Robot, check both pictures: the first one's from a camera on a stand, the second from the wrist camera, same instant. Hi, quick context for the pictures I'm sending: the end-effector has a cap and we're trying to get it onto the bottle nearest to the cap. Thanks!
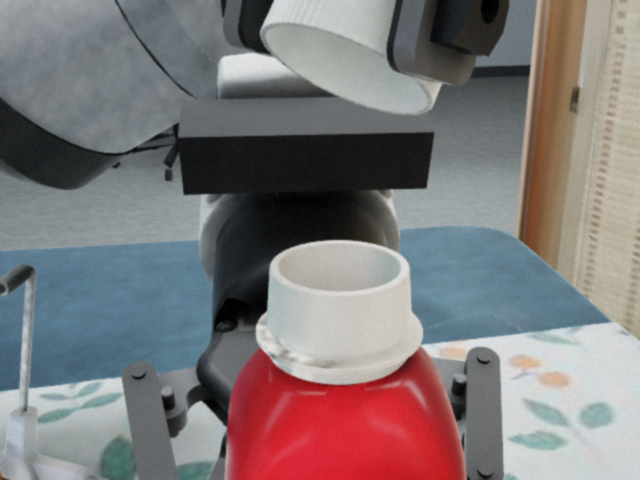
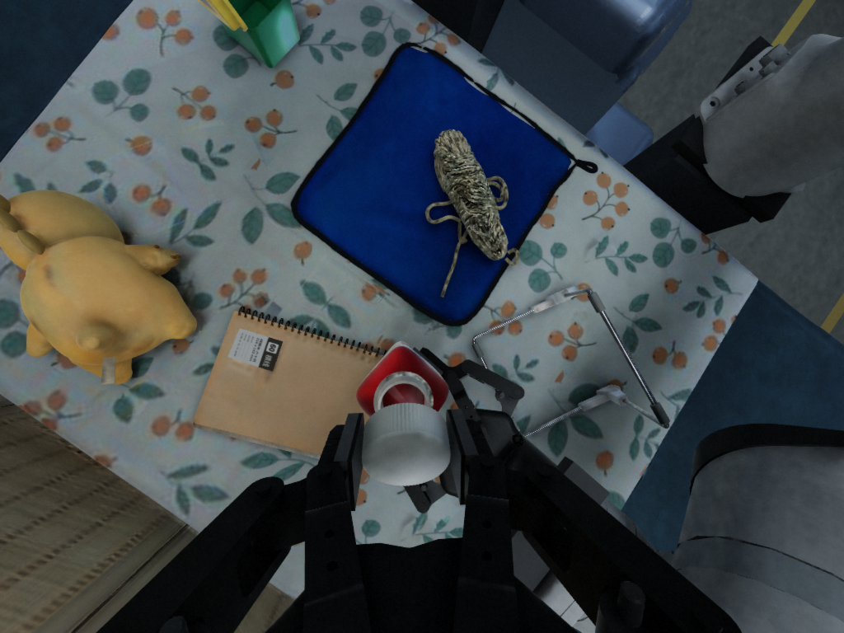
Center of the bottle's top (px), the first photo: (339, 264)
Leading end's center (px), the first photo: (345, 72)
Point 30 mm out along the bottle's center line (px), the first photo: (340, 140)
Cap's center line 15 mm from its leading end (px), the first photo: (371, 11)
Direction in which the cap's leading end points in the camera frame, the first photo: [-0.39, 0.91, -0.10]
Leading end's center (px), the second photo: (405, 431)
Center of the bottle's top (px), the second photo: (403, 407)
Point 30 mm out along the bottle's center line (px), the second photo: (404, 419)
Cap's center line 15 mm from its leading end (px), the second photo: (406, 458)
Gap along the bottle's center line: 44.8 mm
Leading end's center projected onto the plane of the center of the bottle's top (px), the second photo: (404, 409)
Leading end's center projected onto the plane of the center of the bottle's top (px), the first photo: (343, 262)

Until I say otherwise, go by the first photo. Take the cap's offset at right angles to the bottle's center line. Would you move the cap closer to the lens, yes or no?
Yes

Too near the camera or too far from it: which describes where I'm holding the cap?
Too far from it.

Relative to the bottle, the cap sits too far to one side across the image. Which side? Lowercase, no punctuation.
right

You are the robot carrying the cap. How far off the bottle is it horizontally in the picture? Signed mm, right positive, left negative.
+1.0 mm

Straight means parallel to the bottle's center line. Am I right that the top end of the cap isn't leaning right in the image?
No

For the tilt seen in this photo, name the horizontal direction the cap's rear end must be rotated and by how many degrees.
Left, 22°

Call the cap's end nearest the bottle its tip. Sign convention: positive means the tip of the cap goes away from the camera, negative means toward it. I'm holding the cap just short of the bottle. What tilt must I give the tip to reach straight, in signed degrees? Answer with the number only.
28

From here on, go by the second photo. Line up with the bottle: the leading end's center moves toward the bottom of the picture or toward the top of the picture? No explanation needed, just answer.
Up
